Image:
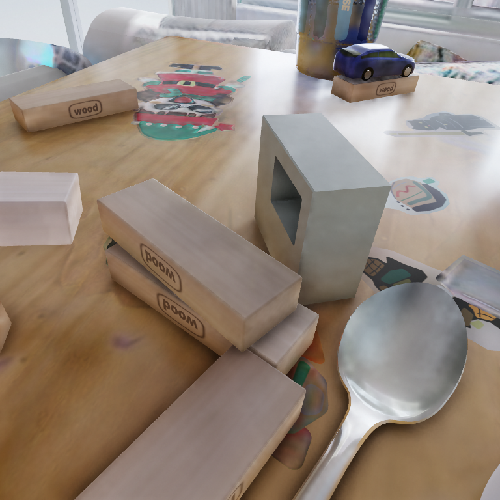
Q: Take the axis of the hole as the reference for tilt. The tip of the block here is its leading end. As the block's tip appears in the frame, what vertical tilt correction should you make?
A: Tip tilted up
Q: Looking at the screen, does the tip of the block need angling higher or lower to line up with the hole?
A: Higher
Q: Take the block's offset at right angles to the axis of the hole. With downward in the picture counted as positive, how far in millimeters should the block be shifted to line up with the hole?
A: +3 mm
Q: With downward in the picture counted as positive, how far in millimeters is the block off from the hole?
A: -3 mm
